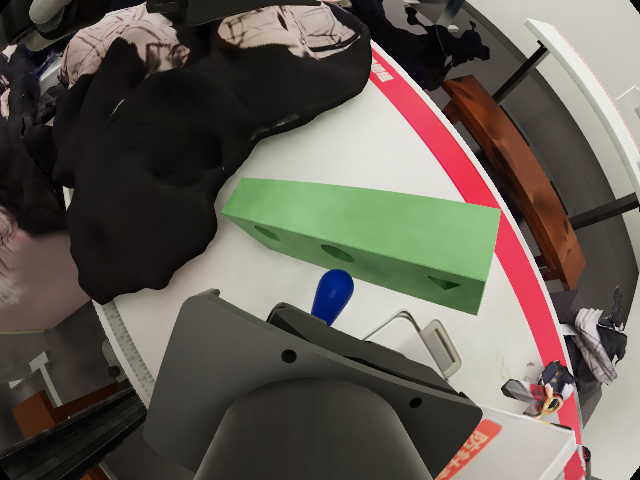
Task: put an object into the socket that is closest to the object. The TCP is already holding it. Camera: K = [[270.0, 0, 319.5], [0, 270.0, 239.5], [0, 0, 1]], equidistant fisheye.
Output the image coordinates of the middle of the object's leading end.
(343, 270)
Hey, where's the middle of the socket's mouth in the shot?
(337, 253)
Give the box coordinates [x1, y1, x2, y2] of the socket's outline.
[320, 244, 355, 262]
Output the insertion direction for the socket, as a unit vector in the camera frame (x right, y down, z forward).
[0.43, -0.86, 0.26]
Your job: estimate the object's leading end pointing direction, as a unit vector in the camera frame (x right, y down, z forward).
[0.41, -0.91, 0.02]
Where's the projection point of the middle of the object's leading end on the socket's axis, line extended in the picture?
(331, 266)
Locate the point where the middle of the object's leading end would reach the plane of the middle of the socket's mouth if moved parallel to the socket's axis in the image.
(350, 256)
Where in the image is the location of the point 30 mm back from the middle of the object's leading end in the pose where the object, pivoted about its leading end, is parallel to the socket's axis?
(322, 316)
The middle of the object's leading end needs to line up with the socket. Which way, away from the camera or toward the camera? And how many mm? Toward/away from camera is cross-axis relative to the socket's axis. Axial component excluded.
Hard to tell from this view: somewhere between 3 mm toward and 8 mm away. A closer look or another angle would help.
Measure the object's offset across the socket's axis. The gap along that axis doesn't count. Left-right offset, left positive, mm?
-8 mm
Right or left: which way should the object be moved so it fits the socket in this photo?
left
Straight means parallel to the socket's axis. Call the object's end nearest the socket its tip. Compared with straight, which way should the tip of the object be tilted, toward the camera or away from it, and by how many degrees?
Away from the camera, 15°
